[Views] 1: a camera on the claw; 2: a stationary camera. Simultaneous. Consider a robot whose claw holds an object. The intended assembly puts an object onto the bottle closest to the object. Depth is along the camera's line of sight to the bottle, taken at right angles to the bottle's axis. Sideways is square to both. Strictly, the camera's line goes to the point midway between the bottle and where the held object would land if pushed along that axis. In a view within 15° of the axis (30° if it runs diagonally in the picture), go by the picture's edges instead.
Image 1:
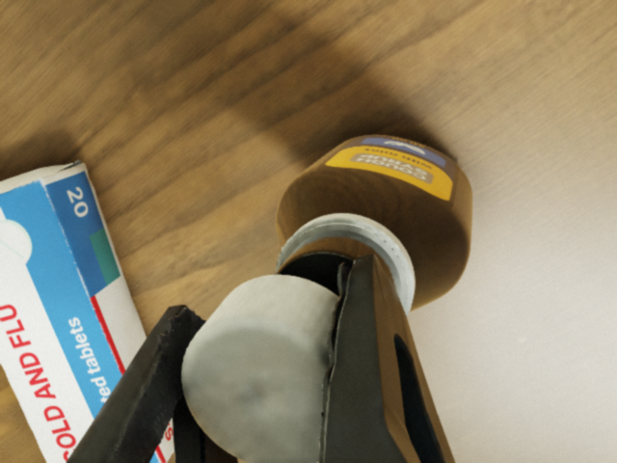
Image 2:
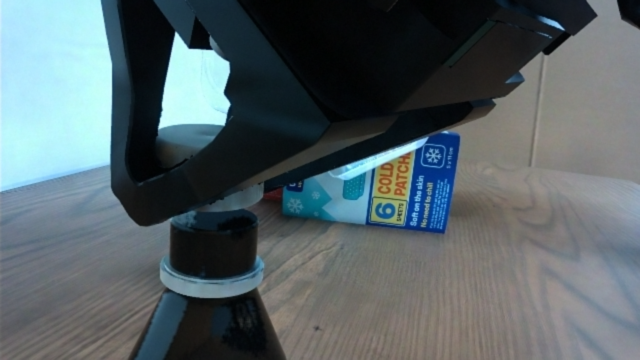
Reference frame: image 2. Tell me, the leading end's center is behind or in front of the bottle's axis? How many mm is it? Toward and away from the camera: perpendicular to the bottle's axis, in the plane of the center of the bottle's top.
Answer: 5.6 mm in front

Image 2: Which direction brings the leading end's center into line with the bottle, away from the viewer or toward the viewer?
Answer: away

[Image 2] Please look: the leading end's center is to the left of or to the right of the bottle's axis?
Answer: left

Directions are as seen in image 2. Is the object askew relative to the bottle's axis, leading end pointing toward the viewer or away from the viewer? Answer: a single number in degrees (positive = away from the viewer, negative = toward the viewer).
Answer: 5

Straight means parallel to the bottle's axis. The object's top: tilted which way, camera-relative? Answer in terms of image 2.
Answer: Toward the camera.

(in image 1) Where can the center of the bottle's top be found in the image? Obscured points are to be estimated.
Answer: (327, 312)

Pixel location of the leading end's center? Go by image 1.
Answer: (290, 349)

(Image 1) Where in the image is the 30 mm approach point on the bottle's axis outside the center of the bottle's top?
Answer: (283, 391)

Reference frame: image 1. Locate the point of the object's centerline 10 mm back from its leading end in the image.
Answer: (272, 380)

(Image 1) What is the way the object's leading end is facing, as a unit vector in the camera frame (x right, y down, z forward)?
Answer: [0.28, -0.36, 0.89]

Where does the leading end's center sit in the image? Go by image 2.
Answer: (207, 190)

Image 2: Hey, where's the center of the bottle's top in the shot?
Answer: (215, 216)

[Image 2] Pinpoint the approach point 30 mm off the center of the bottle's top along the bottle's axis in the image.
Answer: (221, 112)

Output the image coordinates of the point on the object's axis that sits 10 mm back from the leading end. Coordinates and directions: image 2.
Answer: (209, 155)

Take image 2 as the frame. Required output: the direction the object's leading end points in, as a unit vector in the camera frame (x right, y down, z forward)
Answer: [-0.11, 0.94, 0.31]

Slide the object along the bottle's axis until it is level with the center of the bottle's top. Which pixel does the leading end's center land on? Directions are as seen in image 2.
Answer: (205, 222)

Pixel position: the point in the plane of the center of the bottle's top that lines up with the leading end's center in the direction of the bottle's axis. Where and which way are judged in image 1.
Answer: (303, 329)

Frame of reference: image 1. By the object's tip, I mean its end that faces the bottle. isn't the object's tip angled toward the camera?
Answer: yes
